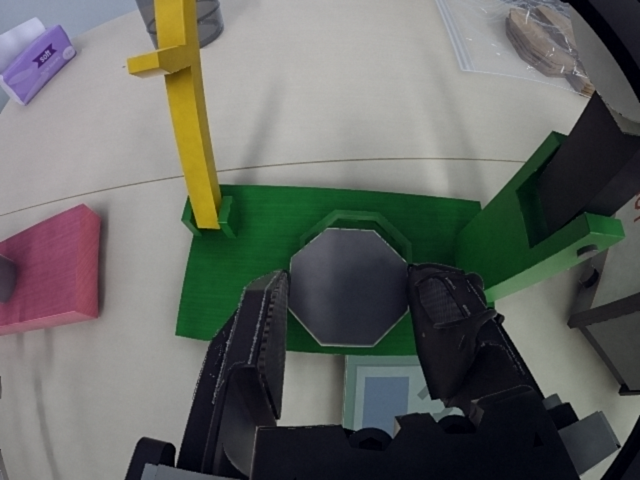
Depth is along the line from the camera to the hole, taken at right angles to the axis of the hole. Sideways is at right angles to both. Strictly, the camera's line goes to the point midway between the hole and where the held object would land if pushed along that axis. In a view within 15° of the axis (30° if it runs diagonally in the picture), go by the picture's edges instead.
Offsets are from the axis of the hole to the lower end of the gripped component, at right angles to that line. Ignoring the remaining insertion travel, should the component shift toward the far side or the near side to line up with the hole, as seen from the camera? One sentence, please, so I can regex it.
It should shift toward the far side.
